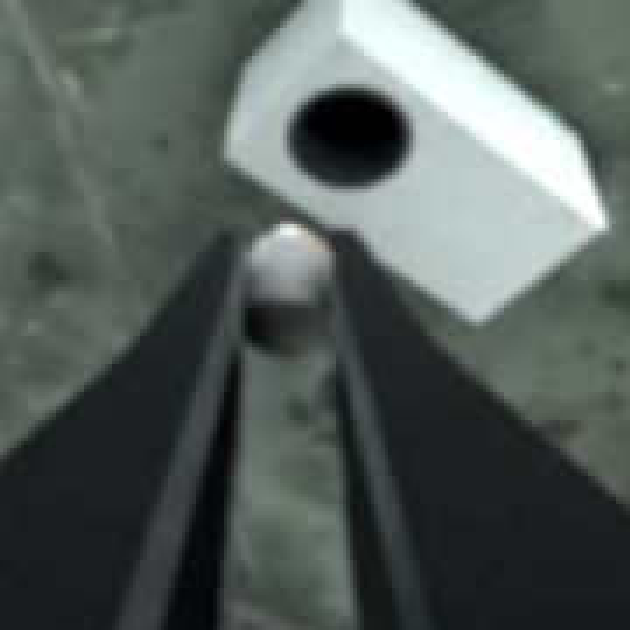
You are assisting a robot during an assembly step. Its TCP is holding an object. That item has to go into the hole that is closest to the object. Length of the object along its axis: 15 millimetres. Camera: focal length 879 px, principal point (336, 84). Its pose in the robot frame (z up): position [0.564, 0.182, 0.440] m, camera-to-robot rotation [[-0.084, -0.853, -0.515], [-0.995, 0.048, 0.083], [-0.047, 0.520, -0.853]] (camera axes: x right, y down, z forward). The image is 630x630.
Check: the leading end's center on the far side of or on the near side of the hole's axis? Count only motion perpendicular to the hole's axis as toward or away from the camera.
far side
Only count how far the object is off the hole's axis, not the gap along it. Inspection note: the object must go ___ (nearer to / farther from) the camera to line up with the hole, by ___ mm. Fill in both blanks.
Nearer to, 7.9 mm
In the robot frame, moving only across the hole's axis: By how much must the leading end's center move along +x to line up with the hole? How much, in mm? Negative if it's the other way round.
+6.6
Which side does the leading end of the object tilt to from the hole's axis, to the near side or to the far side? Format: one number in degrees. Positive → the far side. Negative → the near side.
-1
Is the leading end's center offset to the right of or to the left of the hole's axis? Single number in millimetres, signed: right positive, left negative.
-7.0
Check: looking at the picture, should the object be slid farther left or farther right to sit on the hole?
Farther right
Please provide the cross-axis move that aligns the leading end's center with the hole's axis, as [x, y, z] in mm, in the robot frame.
[6.6, -8.3, 0.0]
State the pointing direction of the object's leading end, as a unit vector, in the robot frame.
[0.02, 0.01, -1.00]
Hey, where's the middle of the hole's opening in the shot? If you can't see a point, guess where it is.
(349, 139)
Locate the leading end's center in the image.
(290, 246)
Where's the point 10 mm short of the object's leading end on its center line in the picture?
(284, 299)
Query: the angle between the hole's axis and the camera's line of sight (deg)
35°
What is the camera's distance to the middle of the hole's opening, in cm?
13.4 cm
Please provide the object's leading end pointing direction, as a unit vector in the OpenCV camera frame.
[0.04, -0.54, 0.84]
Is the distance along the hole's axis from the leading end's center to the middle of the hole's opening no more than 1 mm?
no
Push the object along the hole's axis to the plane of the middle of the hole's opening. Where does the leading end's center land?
(300, 175)
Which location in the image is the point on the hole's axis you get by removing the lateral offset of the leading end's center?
(345, 208)
